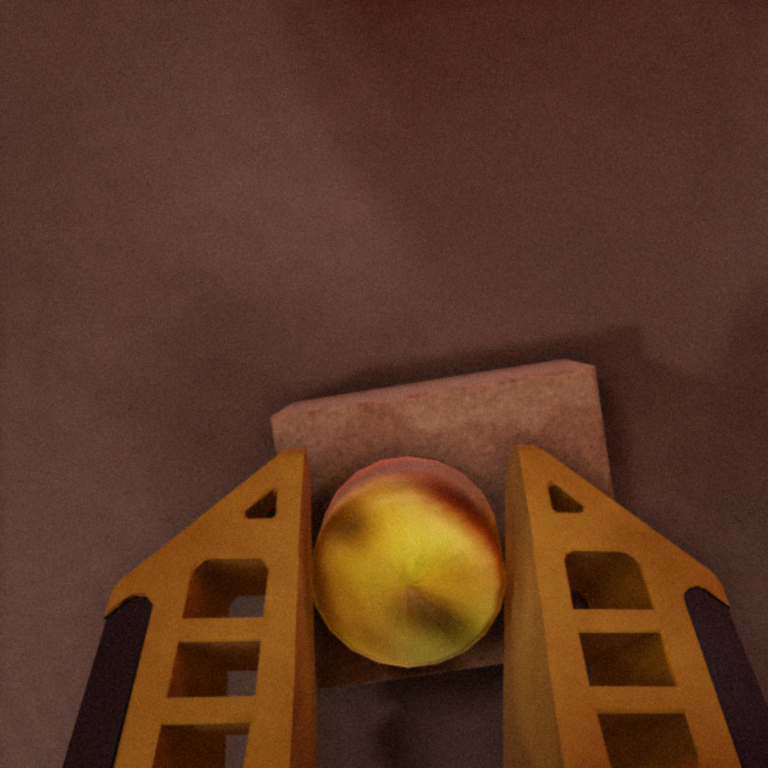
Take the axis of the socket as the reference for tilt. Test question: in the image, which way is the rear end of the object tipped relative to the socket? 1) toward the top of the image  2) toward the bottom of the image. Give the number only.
2
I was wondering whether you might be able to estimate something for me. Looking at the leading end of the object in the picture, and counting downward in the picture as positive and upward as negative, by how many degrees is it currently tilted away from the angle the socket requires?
-9°
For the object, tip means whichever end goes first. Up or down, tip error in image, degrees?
Up 9°
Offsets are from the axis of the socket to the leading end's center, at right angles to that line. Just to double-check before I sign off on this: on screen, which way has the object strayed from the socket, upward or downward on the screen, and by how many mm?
Upward, 2.7 mm
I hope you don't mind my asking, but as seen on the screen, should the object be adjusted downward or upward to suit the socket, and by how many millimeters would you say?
Downward, 2.7 mm
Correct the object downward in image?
Yes
